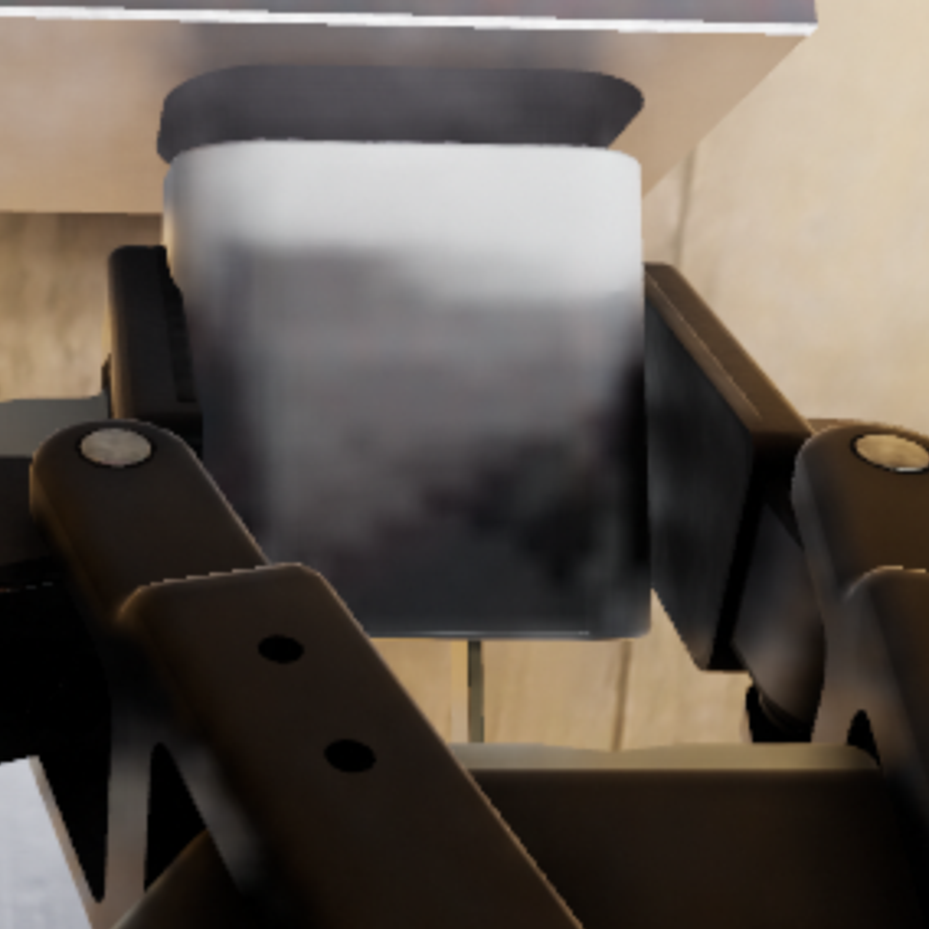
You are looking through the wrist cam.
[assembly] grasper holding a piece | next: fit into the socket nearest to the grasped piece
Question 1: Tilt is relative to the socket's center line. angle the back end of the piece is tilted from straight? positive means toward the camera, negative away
-9.4°

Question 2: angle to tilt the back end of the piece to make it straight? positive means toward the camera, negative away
+9.4°

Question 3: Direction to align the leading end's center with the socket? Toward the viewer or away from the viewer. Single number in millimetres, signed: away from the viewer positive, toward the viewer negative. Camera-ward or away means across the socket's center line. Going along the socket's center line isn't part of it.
0.4

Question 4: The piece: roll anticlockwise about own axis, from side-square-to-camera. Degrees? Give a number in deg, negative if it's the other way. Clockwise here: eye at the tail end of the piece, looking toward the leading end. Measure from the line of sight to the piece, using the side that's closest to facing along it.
-12.0

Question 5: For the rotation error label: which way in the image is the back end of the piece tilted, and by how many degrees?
Left, 1.9°

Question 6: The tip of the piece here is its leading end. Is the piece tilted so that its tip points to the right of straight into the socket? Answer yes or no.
yes
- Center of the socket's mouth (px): (391, 130)
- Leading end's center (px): (392, 171)
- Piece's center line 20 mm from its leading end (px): (394, 385)
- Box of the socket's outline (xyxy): [158, 63, 643, 185]
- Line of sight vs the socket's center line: 68.5 deg
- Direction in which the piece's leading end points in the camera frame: [0.01, -0.99, 0.12]
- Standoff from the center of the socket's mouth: 4.3 mm
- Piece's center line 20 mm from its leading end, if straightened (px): (401, 380)
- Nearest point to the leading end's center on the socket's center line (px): (392, 172)
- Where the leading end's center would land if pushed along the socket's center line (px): (390, 128)
